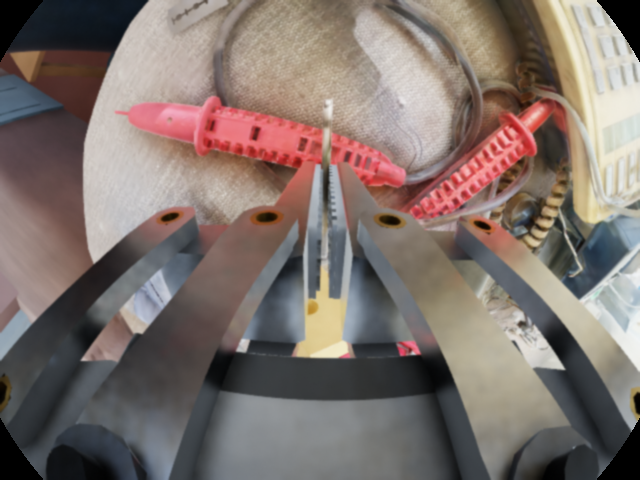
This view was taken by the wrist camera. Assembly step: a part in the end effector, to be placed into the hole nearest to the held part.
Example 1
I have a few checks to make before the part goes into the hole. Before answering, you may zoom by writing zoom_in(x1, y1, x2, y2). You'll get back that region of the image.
zoom_in(240, 200, 410, 370)
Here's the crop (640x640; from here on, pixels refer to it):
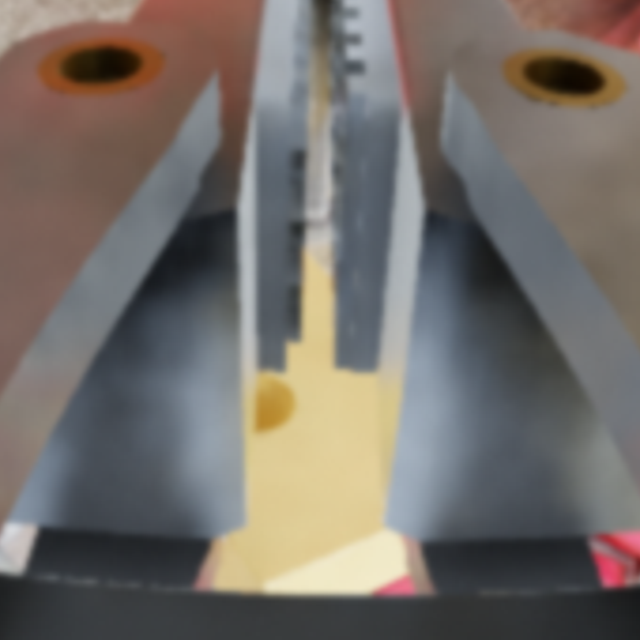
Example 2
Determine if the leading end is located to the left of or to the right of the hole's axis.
right
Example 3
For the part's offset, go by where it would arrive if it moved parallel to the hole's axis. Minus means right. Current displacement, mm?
-4.7 mm
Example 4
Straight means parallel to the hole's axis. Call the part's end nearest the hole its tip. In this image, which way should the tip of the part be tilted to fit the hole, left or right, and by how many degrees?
Left, 6 degrees
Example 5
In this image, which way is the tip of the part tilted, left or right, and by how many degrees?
Right, 6 degrees
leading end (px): [313, 236]
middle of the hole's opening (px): [253, 401]
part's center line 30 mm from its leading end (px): [320, 17]
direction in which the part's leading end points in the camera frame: [-0.02, 0.86, 0.50]
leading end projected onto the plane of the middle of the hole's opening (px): [285, 404]
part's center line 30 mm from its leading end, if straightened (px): [347, 19]
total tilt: 6 degrees
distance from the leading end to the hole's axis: 0.48 cm
